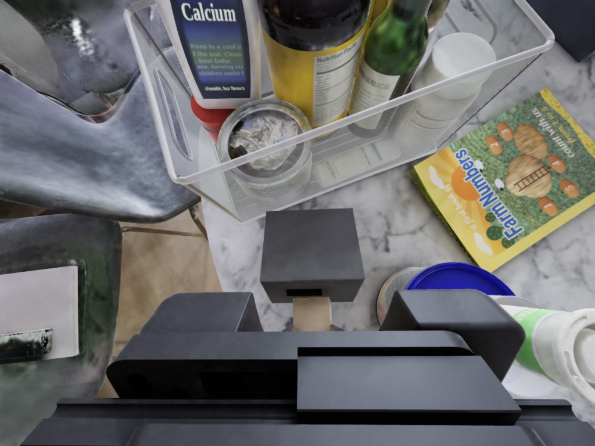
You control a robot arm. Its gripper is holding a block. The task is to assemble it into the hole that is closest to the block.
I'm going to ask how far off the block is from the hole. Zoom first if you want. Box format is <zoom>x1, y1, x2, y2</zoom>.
<zoom>250, 250, 360, 360</zoom>
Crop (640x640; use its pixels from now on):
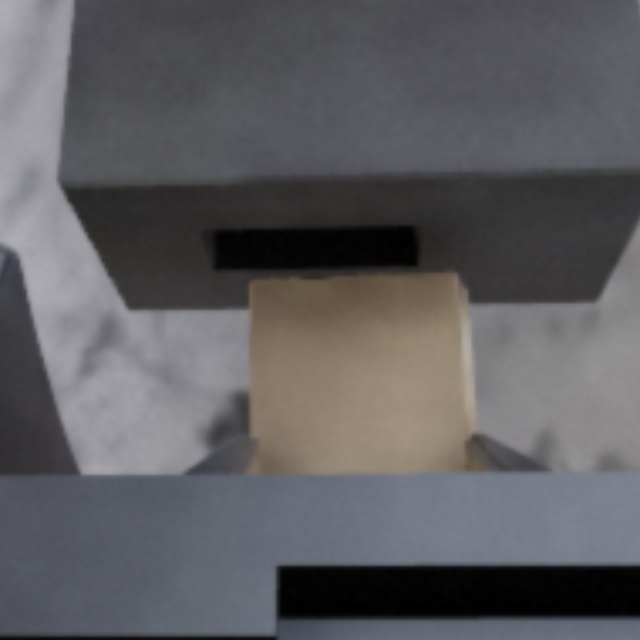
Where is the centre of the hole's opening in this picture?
(313, 249)
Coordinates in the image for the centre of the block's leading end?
(361, 283)
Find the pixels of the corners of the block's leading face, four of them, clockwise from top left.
(249, 279), (457, 271), (468, 288), (275, 295)
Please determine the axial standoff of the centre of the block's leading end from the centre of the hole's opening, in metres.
0.0042 m
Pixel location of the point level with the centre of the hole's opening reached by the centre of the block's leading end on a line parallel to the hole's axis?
(360, 249)
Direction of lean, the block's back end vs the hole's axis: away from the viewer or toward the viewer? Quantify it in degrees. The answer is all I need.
Away, 8°
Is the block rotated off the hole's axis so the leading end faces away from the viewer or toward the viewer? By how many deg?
Toward, 8°
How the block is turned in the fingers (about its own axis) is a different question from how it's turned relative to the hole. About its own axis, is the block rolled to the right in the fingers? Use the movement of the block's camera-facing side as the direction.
No
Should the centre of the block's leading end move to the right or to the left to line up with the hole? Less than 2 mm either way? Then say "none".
Left
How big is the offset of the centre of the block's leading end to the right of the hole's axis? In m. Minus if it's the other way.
0.0058
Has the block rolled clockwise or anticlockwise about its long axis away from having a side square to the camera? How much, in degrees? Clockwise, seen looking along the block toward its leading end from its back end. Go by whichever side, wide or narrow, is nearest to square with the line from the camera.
Anticlockwise, 9°
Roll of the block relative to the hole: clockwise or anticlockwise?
Anticlockwise
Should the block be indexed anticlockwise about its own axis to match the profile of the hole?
No
